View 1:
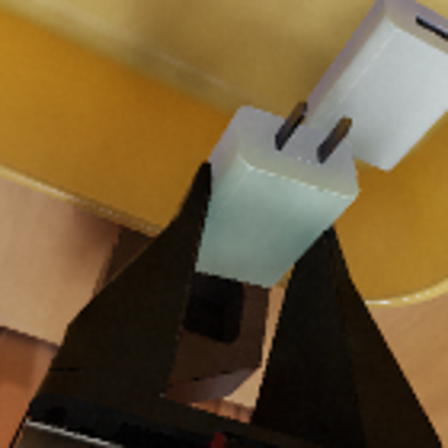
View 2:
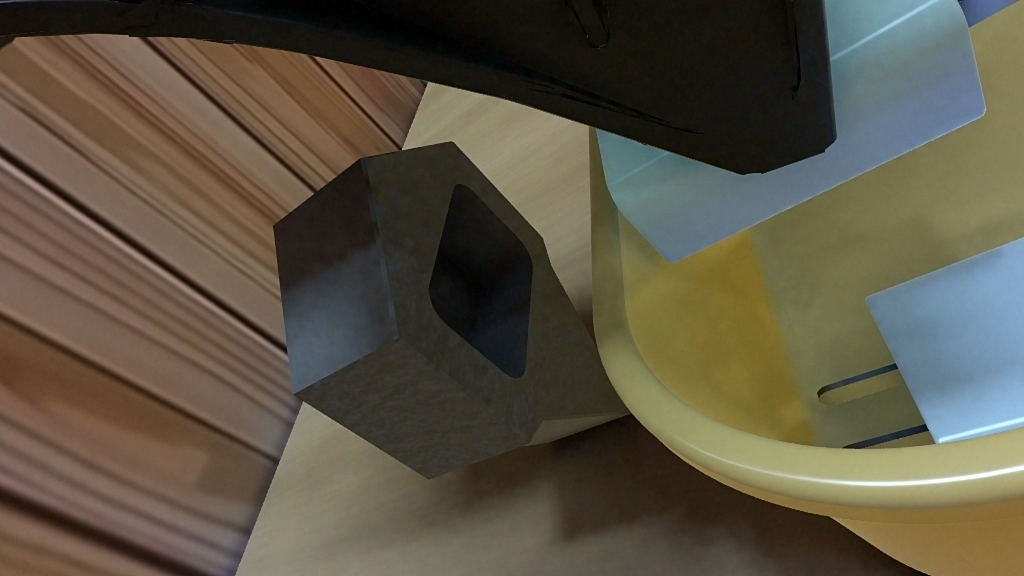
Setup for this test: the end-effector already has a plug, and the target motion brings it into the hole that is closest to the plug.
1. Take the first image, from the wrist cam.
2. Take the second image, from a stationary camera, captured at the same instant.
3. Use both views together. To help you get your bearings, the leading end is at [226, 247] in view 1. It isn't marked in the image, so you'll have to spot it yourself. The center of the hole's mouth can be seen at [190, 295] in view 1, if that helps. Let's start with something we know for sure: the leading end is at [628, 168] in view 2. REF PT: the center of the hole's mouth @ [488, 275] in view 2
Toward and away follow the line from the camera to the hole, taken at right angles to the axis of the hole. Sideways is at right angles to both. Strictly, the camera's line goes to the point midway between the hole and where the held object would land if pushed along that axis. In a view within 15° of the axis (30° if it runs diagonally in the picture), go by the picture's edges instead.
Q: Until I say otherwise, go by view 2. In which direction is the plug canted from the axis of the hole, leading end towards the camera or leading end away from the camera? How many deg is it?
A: 0°

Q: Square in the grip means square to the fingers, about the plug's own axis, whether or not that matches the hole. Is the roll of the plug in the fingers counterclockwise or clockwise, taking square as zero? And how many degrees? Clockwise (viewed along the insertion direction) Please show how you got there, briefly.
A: Across its leading end, its midline runs from [594, 128] to [659, 203]
Square in the fingers, that would run from [593, 122] to [660, 209]
So it's rolled about 8° counterclockwise
Answer: counterclockwise, 8°

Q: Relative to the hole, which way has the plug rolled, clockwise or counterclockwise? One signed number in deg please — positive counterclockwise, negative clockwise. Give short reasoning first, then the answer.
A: Across its leading end, its midline runs from [594, 128] to [659, 203]
Matched to the hole, that would run from [593, 122] to [660, 209]
So it's rolled about 10° counterclockwise
Answer: 10

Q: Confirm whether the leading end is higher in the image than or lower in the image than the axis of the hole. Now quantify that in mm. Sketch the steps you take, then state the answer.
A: Leading end at [628, 168], hole at [488, 275]
Gap along the axis ≈ 37.2 mm
Pushed straight in, it lands at [475, 256]
Its miss has a component of 22.7 px up in the image
Scale that way ≈ 4.71 px/mm
Offset = 22.7 / 4.71 = 4.8 mm
Answer: higher, 4.8 mm
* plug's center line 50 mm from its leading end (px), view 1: [303, 145]
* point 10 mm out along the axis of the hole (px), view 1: [201, 281]
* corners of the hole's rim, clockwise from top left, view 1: [146, 244], [247, 283], [237, 348], [126, 308]
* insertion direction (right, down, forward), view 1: [-0.44, 0.56, 0.70]
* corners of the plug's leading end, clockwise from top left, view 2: [583, 70], [643, 145], [677, 274], [608, 200]
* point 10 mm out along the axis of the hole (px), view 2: [525, 255]
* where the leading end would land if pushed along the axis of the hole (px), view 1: [183, 303]
